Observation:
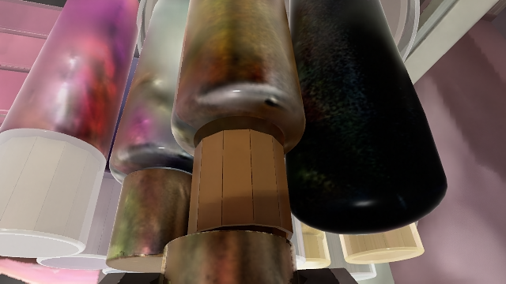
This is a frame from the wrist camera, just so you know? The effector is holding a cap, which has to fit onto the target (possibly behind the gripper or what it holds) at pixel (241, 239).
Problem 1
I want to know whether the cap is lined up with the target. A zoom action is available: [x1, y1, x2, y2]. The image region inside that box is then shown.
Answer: [120, 34, 370, 284]
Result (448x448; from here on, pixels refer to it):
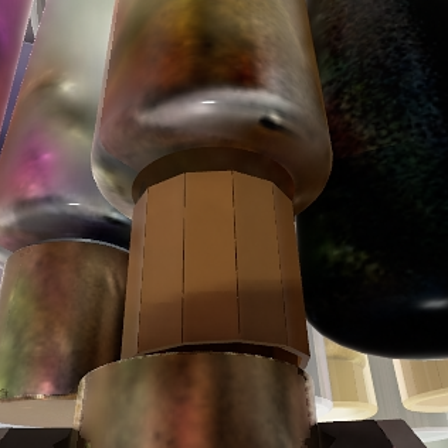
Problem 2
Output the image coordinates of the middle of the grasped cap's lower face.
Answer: [198, 387]
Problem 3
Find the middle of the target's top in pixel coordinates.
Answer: [217, 368]
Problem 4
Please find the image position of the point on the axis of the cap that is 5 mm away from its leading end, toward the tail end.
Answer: [197, 418]
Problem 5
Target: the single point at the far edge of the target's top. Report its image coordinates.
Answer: [216, 388]
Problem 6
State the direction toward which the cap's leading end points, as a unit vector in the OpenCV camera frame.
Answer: [-0.03, -0.81, 0.58]
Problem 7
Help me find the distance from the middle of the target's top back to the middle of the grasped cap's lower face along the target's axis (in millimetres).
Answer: 3.7 mm
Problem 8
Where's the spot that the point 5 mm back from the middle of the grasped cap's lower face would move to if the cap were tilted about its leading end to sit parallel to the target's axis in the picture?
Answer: [198, 418]
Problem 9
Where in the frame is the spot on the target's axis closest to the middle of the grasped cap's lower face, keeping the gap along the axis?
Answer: [217, 389]
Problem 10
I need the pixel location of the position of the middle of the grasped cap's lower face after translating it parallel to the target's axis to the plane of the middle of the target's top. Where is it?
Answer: [198, 366]
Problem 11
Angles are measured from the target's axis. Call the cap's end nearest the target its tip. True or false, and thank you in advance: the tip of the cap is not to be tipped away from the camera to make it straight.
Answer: True
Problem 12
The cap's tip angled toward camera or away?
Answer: away
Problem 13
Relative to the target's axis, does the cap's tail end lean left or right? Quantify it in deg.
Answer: Left, 1°
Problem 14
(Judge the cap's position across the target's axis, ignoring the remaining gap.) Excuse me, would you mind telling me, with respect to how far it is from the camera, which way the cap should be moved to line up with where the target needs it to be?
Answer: Farther from the camera
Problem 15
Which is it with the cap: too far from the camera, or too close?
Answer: Too close to the camera, 2.0 mm.
